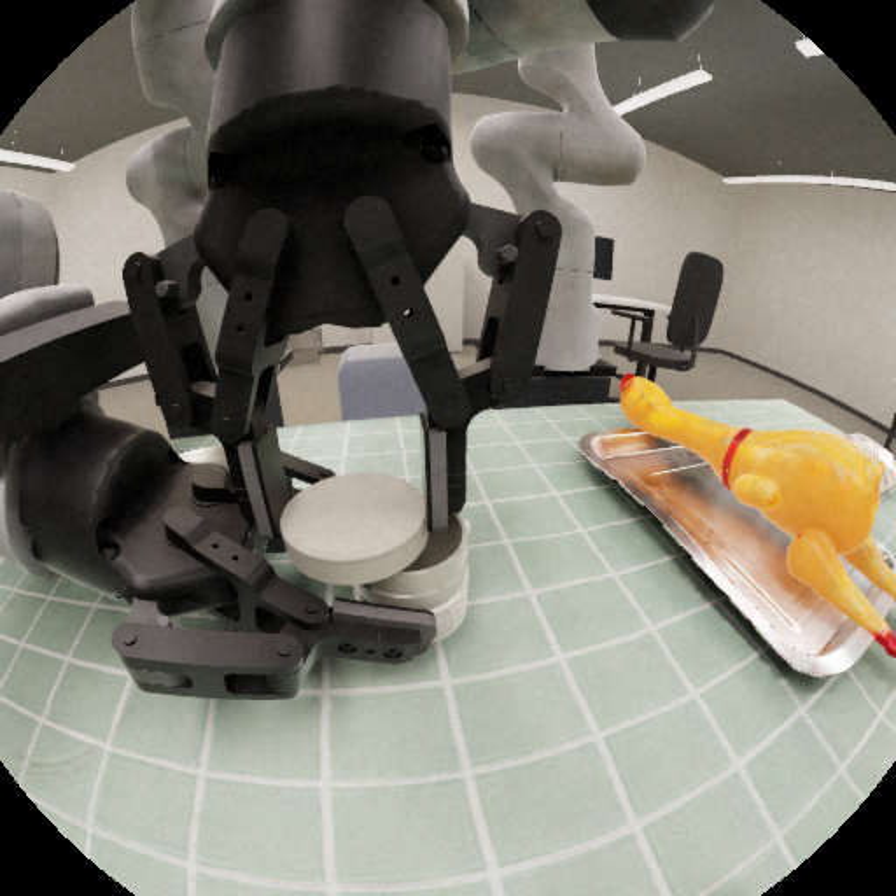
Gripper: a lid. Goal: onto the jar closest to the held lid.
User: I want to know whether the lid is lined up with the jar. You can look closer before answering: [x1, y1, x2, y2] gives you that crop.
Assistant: [110, 390, 490, 770]
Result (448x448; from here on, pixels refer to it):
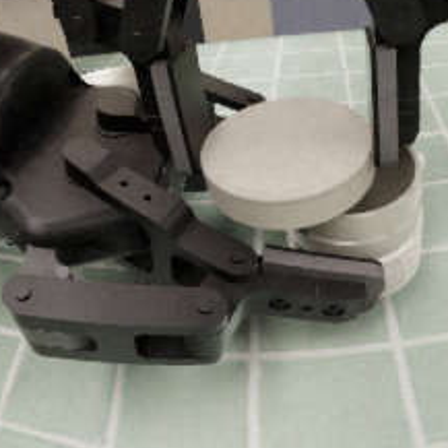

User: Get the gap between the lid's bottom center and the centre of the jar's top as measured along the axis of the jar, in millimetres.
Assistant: 1.8 mm

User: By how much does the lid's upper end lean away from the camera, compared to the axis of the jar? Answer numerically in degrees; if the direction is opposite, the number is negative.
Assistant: 1

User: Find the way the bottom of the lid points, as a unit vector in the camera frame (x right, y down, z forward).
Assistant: [0.01, 0.90, 0.44]

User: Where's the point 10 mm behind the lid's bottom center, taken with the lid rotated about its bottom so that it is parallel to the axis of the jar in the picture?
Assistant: (286, 144)

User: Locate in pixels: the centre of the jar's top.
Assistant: (349, 166)

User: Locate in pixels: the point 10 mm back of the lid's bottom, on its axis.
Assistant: (285, 143)

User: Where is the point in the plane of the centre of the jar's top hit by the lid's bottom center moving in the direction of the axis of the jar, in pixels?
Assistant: (291, 174)

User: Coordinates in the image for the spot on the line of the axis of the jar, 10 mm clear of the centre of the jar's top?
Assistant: (347, 141)

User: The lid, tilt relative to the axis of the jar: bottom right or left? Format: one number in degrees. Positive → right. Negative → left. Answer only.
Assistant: 1
